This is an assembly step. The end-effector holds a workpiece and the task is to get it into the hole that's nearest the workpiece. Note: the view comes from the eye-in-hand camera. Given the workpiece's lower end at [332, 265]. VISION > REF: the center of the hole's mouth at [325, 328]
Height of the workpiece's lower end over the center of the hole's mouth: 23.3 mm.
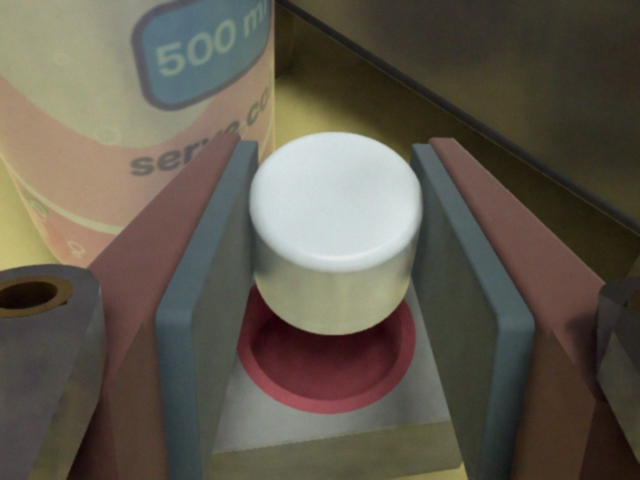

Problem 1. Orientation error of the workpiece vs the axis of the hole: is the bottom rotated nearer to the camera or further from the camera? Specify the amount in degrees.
Further, 4°

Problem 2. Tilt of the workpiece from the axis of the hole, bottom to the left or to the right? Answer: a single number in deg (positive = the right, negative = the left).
1

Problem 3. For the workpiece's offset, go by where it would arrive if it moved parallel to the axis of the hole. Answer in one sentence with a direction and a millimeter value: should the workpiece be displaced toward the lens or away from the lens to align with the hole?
It should be displaced 1.7 mm away from the lens.

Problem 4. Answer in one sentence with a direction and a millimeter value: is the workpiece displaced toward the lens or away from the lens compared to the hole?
It is displaced 1.7 mm toward the lens.
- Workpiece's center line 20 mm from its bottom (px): [336, 191]
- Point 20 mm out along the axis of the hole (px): [330, 268]
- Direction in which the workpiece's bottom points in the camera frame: [-0.01, 0.57, 0.82]
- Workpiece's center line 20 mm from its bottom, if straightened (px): [338, 183]
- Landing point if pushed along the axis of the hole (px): [326, 336]
